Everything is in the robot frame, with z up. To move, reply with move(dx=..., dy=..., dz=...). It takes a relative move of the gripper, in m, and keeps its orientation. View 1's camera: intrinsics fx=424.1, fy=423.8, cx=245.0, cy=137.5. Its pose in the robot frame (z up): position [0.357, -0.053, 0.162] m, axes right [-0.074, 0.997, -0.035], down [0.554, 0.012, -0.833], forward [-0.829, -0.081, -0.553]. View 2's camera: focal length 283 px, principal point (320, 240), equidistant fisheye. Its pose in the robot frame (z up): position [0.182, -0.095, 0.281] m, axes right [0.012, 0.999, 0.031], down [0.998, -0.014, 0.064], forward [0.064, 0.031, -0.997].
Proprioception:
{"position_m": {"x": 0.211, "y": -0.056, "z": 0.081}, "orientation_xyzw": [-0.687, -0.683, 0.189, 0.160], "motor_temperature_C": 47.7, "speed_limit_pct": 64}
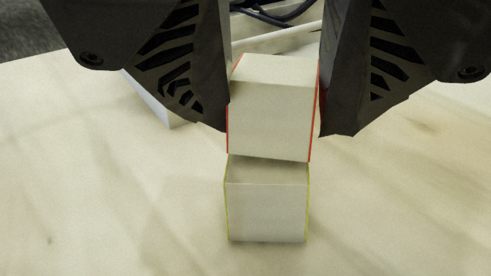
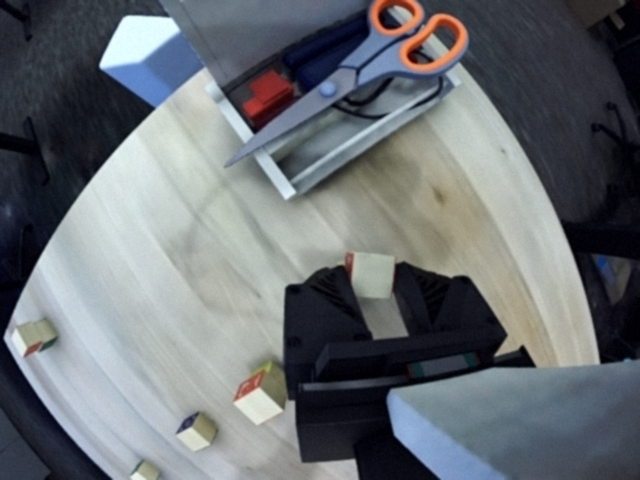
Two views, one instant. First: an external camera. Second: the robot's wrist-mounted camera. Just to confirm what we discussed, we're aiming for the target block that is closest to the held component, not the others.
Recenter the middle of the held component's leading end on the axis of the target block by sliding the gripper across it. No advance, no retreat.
move(dx=0.010, dy=-0.002, dz=0.000)

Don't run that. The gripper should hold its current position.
move(dx=0.000, dy=0.000, dz=0.000)
